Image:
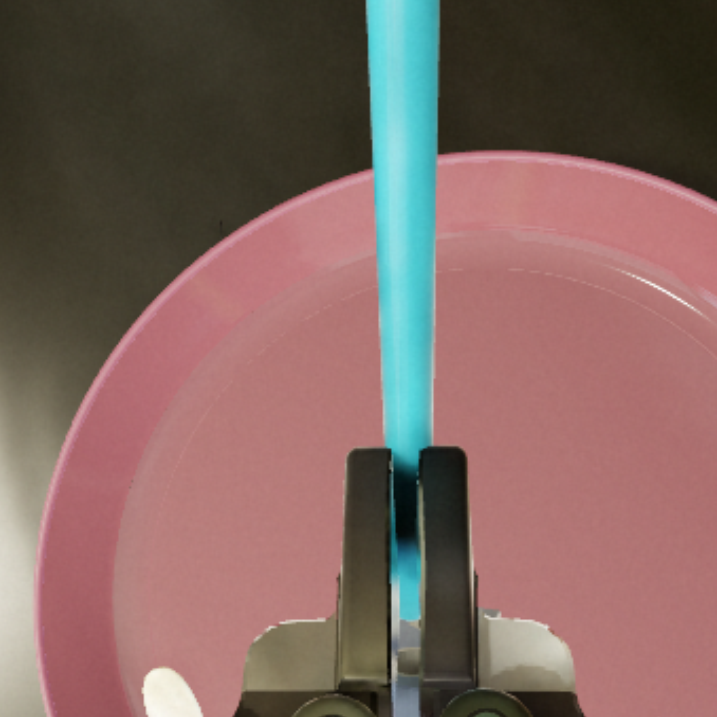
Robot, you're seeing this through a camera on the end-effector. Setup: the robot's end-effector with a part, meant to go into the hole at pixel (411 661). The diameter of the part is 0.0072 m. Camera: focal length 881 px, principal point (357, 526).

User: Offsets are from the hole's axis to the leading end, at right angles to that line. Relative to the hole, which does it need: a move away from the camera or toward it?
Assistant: toward

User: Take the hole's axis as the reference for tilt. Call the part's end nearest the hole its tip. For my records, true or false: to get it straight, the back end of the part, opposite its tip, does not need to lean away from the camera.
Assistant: False

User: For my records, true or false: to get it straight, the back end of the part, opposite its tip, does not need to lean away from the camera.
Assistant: False
